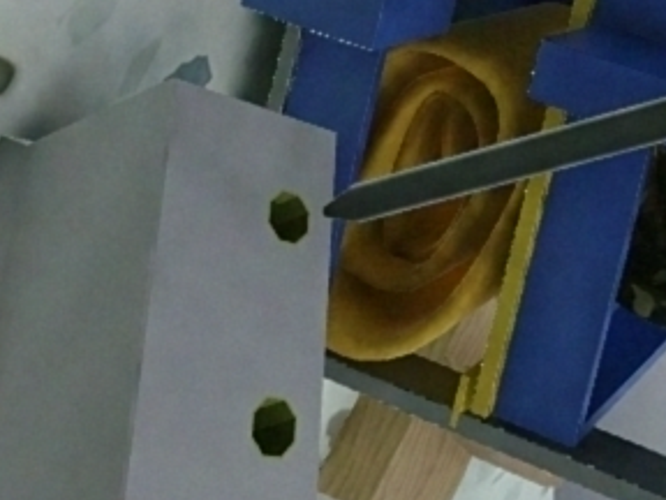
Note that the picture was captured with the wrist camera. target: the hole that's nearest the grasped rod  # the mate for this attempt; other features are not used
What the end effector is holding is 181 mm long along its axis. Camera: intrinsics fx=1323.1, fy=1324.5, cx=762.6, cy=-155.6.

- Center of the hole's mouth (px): (289, 217)
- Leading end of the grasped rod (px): (325, 212)
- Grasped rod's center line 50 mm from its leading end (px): (557, 148)
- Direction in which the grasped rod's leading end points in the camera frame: [-0.87, 0.31, 0.38]

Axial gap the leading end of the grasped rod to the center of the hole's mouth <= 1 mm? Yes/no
No
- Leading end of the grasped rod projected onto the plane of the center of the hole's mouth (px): (277, 230)
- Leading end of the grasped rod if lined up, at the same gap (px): (337, 198)

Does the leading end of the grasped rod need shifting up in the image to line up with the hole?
Yes

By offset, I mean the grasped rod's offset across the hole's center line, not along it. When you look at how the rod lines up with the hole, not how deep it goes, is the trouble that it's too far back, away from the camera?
No

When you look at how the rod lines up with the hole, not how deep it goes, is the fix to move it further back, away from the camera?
Yes

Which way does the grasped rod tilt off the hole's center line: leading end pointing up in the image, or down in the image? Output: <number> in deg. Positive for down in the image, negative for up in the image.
-4
